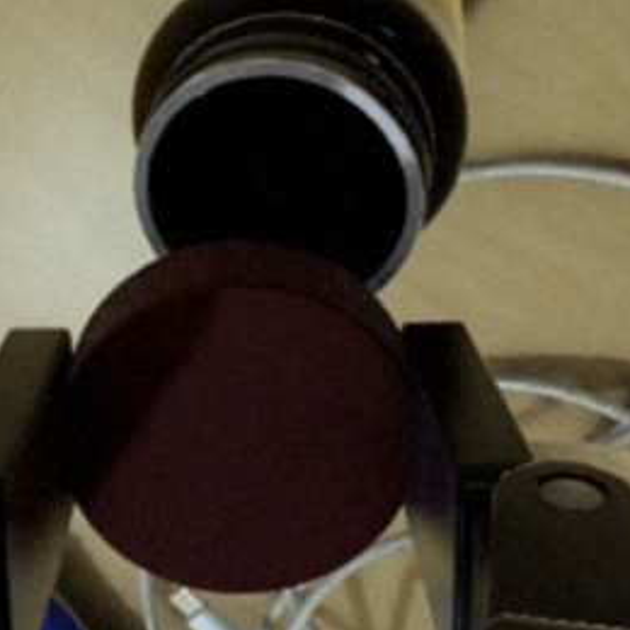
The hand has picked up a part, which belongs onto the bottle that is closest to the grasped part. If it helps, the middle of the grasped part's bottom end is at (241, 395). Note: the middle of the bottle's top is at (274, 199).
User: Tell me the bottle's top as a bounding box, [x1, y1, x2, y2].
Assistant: [132, 61, 424, 325]

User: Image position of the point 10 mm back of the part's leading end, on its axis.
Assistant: (240, 446)

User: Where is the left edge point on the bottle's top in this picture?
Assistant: (132, 159)

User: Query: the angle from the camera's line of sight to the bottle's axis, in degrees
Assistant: 28°

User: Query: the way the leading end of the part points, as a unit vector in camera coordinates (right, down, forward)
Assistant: [-0.01, -0.32, 0.95]

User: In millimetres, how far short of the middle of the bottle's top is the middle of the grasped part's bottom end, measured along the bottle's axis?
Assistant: 9.5 mm

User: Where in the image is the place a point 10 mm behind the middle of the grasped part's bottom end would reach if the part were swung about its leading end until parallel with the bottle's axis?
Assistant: (226, 451)

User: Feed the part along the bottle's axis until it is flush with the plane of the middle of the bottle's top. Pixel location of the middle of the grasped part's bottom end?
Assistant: (253, 349)

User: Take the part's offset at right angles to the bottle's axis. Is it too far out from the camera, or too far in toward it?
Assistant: Too far out from the camera, 21.7 mm.

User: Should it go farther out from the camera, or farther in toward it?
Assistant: Farther in toward the camera, 21.7 mm.

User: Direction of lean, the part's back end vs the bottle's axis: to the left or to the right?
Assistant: Right

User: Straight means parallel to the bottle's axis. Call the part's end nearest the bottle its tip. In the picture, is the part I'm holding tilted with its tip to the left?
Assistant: Yes

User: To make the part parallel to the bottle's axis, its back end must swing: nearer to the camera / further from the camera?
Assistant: Further

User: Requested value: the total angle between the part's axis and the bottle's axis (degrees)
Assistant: 10°
